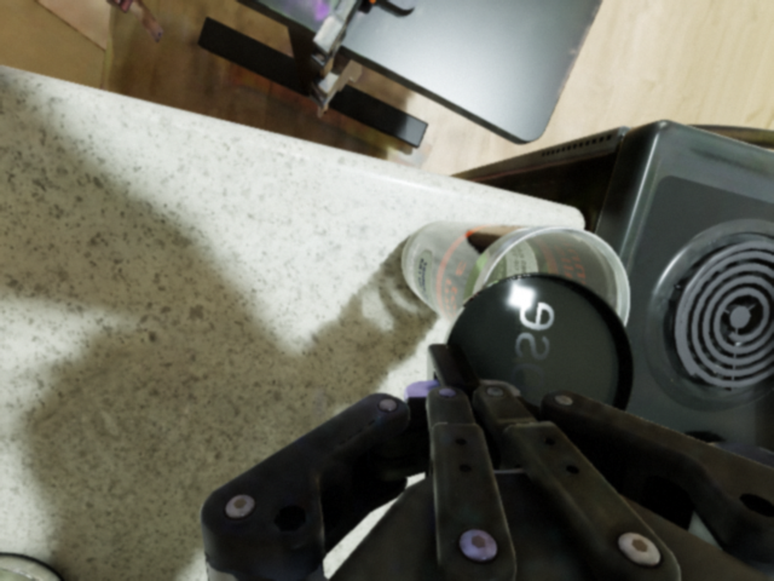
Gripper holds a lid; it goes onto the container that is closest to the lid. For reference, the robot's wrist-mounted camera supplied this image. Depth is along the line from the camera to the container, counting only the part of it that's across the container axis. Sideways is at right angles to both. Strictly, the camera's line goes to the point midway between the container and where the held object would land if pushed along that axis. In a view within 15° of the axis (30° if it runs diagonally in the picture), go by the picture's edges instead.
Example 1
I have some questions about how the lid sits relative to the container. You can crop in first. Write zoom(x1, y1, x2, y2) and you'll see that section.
zoom(310, 120, 730, 540)
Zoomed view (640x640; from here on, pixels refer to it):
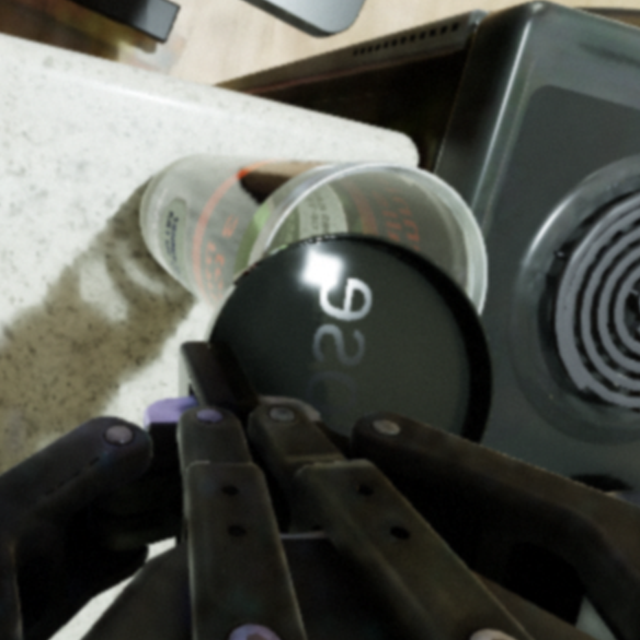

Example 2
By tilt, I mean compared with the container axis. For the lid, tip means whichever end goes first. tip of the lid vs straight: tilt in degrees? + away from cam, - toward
+10.2°

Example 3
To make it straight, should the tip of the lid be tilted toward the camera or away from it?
The tip should be tilted 10.2° toward the camera.
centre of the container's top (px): [373, 290]
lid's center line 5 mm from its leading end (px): [346, 380]

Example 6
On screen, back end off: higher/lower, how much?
Higher, 7.7°

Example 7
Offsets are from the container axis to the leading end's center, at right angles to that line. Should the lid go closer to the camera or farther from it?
Farther

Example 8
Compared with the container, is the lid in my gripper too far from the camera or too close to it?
It's too close to the camera.
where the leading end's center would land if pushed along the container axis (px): [305, 352]
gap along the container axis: 20.9 mm
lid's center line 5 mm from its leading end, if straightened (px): [347, 384]
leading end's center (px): [338, 377]
